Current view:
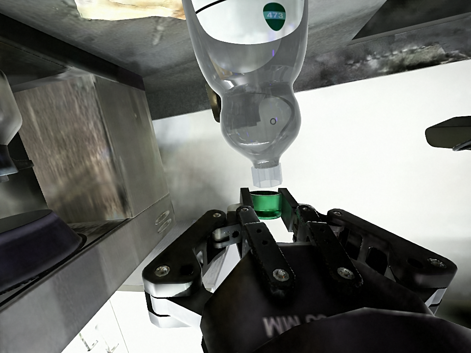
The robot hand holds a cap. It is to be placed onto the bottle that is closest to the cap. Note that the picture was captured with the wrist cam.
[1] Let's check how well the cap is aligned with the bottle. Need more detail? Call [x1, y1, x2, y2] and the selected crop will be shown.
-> [210, 150, 310, 250]
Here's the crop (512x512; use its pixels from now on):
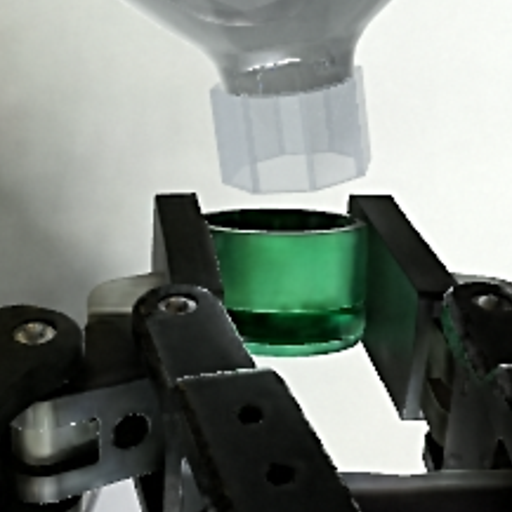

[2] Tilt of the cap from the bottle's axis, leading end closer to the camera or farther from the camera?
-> Farther

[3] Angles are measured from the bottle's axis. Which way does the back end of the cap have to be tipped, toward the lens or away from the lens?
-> Away from the lens

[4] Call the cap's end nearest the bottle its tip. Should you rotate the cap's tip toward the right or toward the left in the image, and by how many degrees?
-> Toward the left, 7°

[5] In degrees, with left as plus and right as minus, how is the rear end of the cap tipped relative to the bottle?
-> +7°

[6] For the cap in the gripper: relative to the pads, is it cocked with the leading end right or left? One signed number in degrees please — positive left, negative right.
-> 0

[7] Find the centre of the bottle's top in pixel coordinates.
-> (296, 171)

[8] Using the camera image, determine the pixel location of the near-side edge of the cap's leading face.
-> (279, 232)

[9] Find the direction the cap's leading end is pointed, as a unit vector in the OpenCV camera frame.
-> [-0.01, -1.00, -0.05]

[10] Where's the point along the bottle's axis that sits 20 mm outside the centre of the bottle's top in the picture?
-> (310, 282)

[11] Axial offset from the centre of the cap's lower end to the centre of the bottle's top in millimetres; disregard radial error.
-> 8.1 mm

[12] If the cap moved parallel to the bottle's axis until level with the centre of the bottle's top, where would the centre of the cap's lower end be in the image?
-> (270, 173)

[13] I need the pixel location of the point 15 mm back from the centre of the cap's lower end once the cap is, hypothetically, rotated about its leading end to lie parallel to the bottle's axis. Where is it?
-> (286, 300)

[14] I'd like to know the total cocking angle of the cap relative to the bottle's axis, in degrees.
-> 13°
